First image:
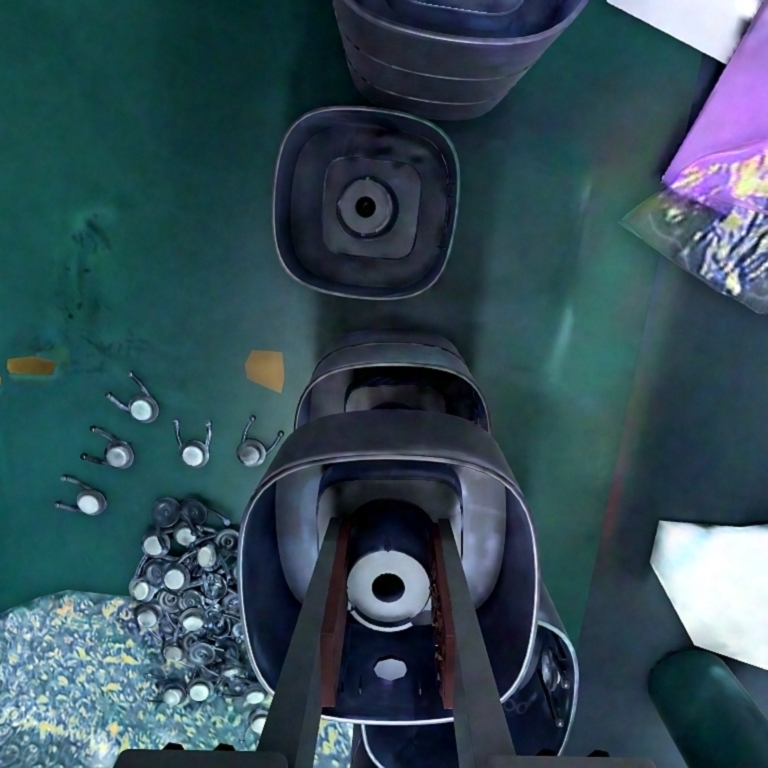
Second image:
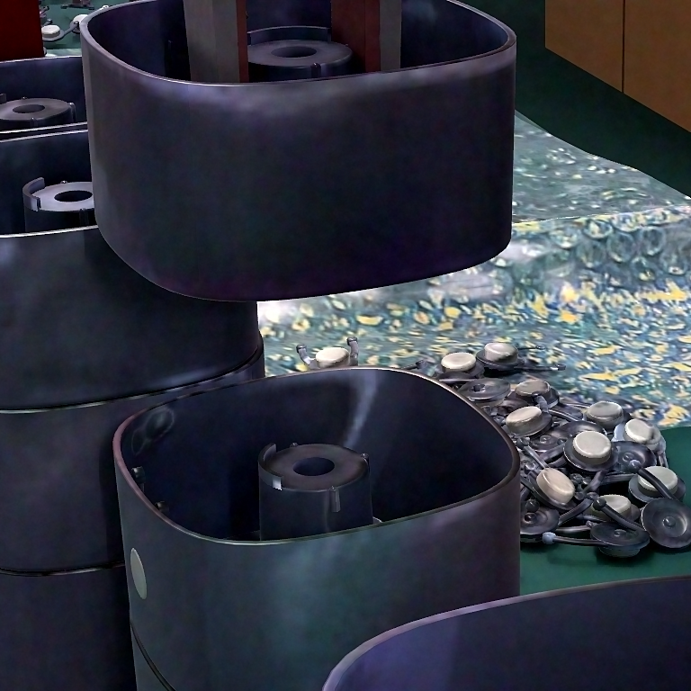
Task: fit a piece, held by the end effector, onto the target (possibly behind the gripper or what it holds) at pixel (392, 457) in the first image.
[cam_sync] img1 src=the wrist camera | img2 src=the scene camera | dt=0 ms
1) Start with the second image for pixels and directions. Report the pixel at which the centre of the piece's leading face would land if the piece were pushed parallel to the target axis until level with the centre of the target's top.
(310, 437)
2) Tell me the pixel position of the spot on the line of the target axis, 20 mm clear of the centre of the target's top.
(307, 361)
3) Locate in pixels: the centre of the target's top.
(311, 445)
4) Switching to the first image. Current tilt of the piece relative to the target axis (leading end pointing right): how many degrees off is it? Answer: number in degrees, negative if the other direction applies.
+1
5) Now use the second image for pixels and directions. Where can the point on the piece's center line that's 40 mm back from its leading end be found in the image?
(293, 40)
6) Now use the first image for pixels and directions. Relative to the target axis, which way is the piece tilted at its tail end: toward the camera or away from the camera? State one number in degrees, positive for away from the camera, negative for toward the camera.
-1
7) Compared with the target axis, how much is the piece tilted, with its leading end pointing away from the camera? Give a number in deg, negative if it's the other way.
+1
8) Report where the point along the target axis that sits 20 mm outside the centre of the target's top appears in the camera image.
(393, 477)
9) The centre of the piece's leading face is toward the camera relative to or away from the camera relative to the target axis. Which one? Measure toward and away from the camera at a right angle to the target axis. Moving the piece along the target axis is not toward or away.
Away
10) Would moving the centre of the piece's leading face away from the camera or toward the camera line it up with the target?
Toward
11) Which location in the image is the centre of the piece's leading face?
(390, 523)
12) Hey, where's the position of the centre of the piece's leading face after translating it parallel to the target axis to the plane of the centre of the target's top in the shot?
(389, 467)
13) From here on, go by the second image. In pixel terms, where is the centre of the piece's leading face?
(299, 228)
